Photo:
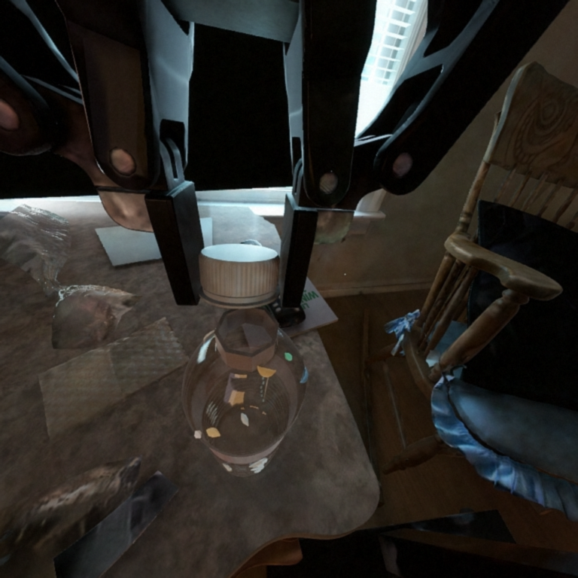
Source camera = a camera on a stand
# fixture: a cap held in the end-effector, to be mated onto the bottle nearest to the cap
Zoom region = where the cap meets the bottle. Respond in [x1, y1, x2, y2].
[140, 230, 320, 410]
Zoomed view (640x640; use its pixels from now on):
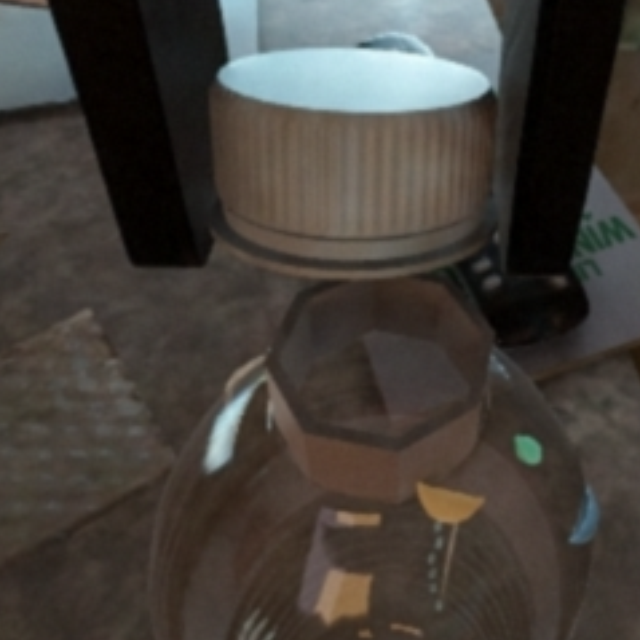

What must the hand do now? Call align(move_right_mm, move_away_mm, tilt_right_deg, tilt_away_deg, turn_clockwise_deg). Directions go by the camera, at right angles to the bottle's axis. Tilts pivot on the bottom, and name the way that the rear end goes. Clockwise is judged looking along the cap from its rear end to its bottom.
align(2.4, -11.9, -1, -21, 0)

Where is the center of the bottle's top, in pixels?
[384, 346]

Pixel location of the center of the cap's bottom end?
[359, 214]

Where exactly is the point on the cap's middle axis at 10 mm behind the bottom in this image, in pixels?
[359, 127]

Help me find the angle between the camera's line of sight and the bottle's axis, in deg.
34.7

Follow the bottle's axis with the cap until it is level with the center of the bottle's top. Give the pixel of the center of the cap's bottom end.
[361, 263]

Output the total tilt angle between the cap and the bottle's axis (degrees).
21.4
